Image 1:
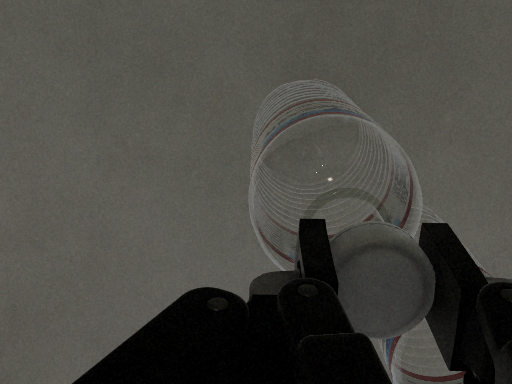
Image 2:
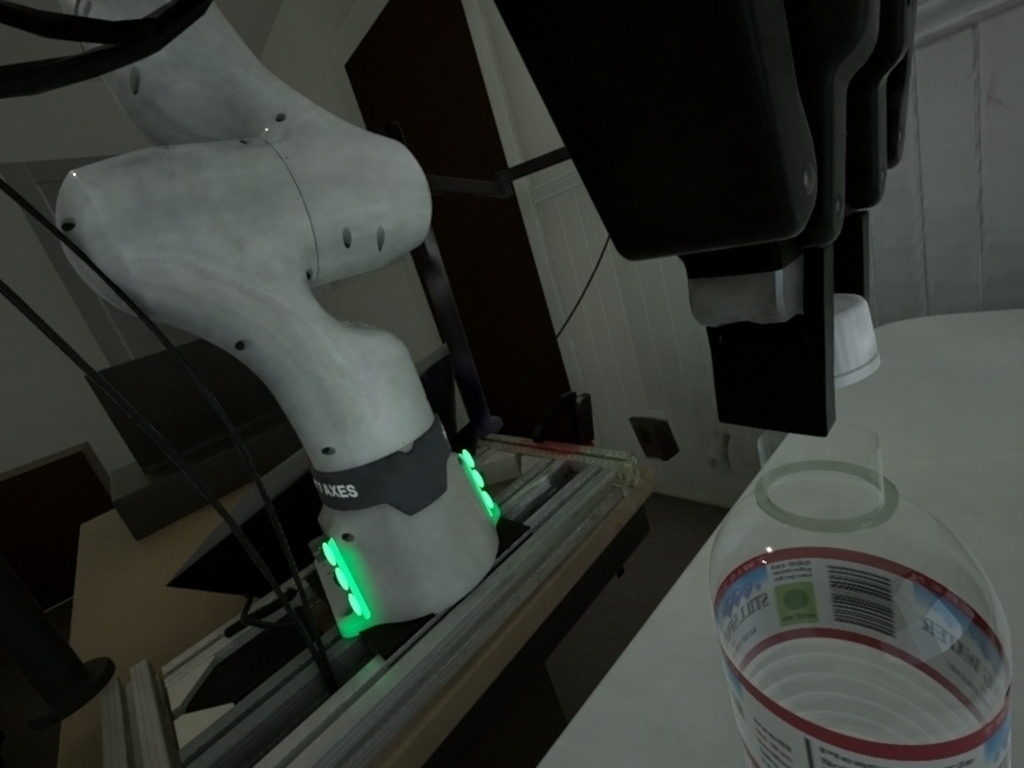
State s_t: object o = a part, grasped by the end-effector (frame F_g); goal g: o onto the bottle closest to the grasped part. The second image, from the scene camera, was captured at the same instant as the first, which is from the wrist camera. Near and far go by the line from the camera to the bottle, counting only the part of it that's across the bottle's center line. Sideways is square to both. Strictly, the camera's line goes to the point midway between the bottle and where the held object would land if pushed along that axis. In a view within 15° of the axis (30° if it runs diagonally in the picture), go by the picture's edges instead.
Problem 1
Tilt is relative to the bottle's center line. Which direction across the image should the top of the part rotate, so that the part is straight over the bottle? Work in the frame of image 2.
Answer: Right
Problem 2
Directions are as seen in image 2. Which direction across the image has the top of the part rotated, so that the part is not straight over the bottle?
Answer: Left
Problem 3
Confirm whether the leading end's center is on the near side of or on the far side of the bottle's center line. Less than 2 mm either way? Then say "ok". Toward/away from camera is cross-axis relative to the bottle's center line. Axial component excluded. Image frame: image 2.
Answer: Far side
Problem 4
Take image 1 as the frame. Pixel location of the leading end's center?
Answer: x=370, y=270
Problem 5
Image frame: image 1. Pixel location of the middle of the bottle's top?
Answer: x=346, y=233
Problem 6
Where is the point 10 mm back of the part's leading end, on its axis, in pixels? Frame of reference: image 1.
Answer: x=377, y=283
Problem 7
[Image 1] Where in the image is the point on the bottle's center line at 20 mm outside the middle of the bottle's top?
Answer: x=355, y=258
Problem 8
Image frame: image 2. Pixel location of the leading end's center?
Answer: x=804, y=371
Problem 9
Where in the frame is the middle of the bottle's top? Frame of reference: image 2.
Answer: x=820, y=489
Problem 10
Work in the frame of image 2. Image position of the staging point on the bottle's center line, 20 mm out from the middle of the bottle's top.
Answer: x=811, y=417
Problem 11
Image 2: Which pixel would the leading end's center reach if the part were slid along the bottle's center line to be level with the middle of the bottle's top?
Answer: x=819, y=484
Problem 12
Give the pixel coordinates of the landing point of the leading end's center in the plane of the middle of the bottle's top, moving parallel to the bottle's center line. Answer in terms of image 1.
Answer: x=353, y=231
